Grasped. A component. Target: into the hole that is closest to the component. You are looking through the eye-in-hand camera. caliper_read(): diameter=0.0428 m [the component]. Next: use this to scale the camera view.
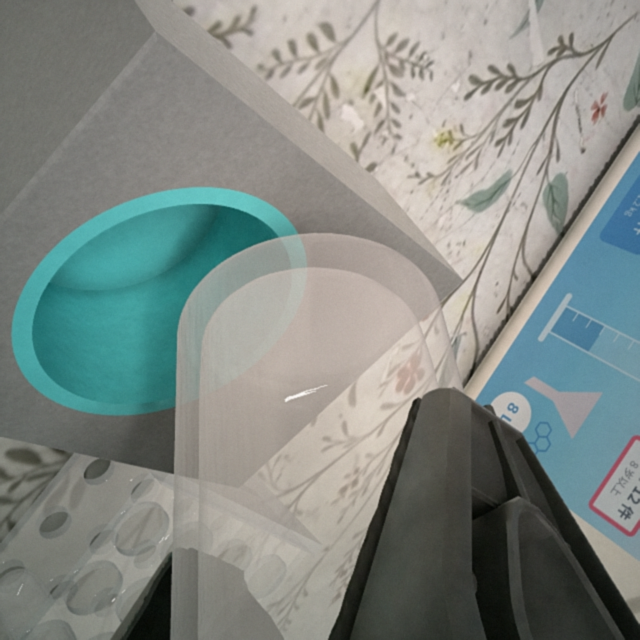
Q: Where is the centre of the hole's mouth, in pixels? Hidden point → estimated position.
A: [170, 313]
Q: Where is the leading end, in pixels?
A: [308, 315]
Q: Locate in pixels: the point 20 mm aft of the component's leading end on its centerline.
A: [320, 415]
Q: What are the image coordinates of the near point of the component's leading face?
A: [274, 231]
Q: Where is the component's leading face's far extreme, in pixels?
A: [335, 381]
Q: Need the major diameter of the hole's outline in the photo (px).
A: 272 px
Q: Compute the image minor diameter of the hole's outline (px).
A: 183 px
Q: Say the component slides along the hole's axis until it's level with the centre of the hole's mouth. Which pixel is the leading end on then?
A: [281, 272]
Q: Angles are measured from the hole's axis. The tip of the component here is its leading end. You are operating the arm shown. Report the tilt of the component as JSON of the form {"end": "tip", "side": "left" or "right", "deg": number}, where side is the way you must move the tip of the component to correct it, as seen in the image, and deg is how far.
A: {"end": "tip", "side": "left", "deg": 20}
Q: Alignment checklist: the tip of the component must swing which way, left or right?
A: left
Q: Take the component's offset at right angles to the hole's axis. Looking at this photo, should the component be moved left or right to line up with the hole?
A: It should be moved left.
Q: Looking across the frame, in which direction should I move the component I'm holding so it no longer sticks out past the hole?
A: To the left.
